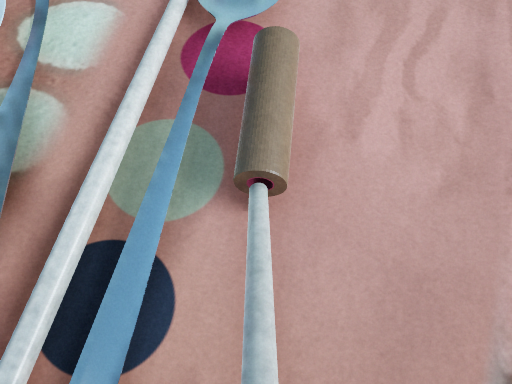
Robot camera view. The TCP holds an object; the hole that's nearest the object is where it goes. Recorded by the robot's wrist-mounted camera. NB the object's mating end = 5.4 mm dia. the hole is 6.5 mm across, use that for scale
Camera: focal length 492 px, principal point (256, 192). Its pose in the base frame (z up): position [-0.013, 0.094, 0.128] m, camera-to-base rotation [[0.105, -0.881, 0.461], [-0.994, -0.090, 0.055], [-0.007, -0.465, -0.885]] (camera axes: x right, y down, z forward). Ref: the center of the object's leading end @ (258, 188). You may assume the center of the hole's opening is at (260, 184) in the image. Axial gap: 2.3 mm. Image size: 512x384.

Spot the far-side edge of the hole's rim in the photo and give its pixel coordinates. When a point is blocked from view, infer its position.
(259, 190)
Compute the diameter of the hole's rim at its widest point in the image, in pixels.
25 px
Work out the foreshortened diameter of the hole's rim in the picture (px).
12 px
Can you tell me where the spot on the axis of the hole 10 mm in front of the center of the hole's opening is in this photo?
(256, 219)
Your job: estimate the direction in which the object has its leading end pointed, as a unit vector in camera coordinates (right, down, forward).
[0.00, -0.55, 0.83]
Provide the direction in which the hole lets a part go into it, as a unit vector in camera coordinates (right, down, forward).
[0.11, -0.88, 0.46]
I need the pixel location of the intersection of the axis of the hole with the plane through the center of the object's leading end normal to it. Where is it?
(259, 192)
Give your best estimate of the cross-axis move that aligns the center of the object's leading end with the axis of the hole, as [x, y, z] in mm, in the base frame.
[0.0, -0.3, -2.0]
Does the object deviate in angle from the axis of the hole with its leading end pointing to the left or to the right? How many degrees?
left, 4°
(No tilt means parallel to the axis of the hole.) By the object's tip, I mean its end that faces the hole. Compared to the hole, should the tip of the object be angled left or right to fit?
Right.
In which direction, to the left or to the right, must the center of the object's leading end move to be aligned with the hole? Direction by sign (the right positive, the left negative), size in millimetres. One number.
0
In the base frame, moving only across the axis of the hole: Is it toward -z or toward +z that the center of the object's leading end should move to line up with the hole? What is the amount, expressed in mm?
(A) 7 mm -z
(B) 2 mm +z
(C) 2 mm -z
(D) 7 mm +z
C
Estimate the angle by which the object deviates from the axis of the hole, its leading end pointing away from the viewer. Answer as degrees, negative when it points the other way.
29
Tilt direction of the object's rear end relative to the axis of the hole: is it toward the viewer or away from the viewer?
toward
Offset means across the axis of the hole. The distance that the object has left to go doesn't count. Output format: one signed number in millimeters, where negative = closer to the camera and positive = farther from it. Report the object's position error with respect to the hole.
-2
